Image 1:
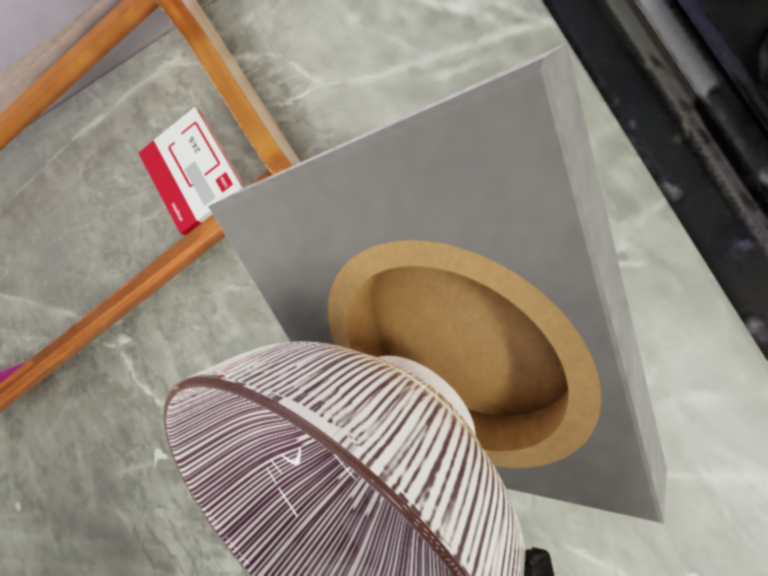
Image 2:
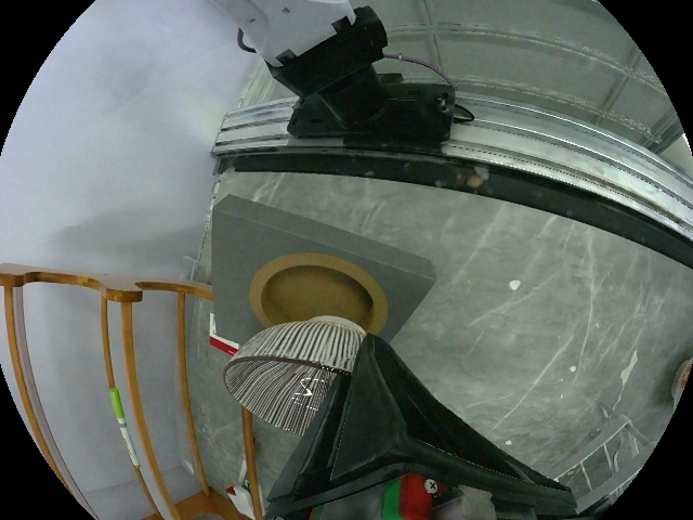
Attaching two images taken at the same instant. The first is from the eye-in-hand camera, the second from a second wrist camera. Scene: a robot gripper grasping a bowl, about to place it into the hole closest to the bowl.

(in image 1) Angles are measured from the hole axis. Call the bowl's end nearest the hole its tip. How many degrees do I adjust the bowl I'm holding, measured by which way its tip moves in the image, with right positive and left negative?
-4°
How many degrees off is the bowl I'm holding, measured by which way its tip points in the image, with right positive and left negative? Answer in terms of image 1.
4°
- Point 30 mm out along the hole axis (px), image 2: (308, 349)
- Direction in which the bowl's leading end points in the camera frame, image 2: [0.16, -0.53, 0.83]
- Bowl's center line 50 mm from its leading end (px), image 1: (325, 527)
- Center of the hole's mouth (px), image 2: (316, 311)
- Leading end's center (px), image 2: (334, 339)
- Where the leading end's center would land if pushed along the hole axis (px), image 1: (416, 405)
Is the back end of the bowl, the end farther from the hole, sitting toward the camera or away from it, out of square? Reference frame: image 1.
Toward the camera
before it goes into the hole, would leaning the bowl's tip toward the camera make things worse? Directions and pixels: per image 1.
no
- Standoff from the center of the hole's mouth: 2.9 mm
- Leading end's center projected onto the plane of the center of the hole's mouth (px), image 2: (335, 336)
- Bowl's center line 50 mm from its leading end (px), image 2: (318, 401)
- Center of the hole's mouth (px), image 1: (443, 367)
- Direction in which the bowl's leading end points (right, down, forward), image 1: [0.54, -0.44, 0.72]
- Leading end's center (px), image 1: (412, 411)
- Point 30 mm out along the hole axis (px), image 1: (398, 439)
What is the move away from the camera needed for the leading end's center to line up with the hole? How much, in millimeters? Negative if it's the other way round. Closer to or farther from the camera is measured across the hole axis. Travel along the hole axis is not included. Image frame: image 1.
-27.3
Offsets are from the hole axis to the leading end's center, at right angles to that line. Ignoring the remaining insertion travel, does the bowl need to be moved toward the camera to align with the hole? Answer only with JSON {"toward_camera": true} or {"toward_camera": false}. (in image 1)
{"toward_camera": true}
